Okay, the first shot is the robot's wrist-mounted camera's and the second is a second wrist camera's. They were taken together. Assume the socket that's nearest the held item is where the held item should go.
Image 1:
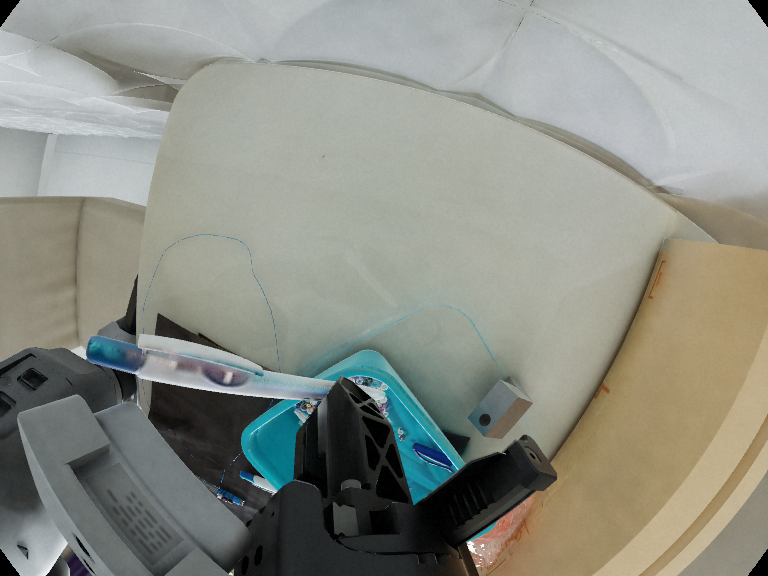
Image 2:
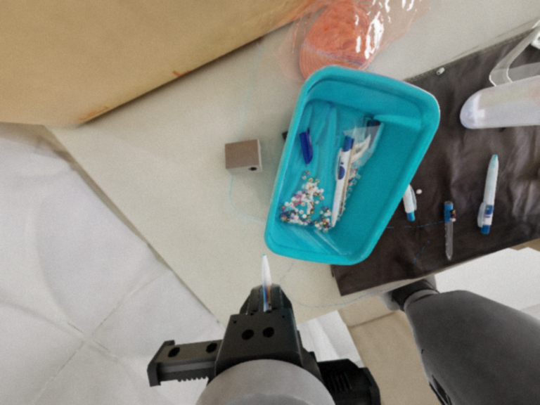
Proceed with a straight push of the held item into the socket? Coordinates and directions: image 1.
Not yet. Swing the held item's tail end 8.0° toward the top of the picture and 9.2° to the far side, pivoting on its leading end. Shift the held item 8 mm to the near side. Then slide it straight in.
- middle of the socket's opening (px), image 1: [484, 419]
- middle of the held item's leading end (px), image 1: [383, 395]
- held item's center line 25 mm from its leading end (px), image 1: [351, 392]
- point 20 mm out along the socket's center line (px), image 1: [471, 417]
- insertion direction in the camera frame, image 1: [0.71, 0.42, 0.57]
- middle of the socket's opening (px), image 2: [252, 168]
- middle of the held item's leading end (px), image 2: [264, 254]
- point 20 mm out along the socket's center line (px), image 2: [253, 184]
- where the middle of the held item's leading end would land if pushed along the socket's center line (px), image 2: [257, 170]
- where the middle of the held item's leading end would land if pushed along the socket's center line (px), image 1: [475, 418]

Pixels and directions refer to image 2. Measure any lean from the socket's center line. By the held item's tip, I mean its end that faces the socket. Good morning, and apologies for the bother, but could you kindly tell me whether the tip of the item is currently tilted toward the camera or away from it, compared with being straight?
Away

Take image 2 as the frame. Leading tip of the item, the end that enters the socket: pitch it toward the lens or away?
Toward the lens
